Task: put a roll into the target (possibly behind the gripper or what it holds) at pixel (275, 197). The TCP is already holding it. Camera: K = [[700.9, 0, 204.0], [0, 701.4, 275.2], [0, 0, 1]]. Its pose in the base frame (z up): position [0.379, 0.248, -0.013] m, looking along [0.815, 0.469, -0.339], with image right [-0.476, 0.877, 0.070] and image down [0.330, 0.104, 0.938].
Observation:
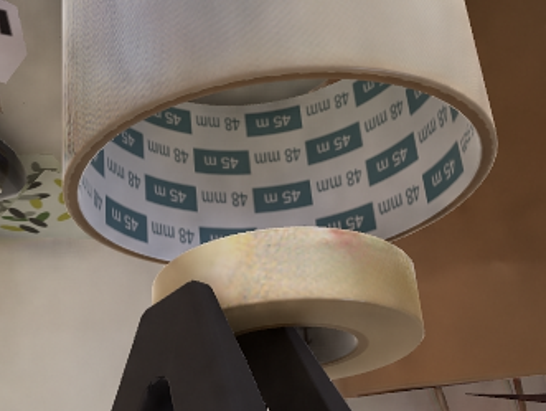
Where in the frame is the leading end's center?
(281, 286)

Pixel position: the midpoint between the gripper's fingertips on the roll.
(212, 306)

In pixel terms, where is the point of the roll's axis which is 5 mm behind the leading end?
(283, 311)

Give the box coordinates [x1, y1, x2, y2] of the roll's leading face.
[153, 225, 413, 329]

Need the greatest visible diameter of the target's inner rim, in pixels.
403 px

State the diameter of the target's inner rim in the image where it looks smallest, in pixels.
179 px

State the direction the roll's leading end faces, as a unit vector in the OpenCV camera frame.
[-0.03, -0.91, 0.41]

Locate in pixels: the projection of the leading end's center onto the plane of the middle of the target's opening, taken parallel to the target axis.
(270, 195)

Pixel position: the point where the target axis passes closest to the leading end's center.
(286, 288)

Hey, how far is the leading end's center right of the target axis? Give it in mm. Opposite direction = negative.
-0.9

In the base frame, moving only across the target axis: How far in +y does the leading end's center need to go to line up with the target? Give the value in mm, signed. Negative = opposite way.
1.6

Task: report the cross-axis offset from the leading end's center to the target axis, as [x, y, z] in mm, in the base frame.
[0.7, 1.6, 0.0]

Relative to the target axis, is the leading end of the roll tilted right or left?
right

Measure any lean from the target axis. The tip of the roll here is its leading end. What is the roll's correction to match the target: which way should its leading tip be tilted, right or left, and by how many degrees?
Left, 1.6 degrees

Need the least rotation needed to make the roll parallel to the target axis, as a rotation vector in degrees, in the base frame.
[-4, 3, 0]

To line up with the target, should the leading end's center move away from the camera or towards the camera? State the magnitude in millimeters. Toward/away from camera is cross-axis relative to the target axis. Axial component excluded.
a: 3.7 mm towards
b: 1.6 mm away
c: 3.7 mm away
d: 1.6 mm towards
b

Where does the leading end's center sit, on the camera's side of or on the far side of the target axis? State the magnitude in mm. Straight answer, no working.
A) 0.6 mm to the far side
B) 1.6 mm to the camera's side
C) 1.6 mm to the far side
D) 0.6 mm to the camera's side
B

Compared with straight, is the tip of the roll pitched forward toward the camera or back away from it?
The tip is pitched back away from the camera.
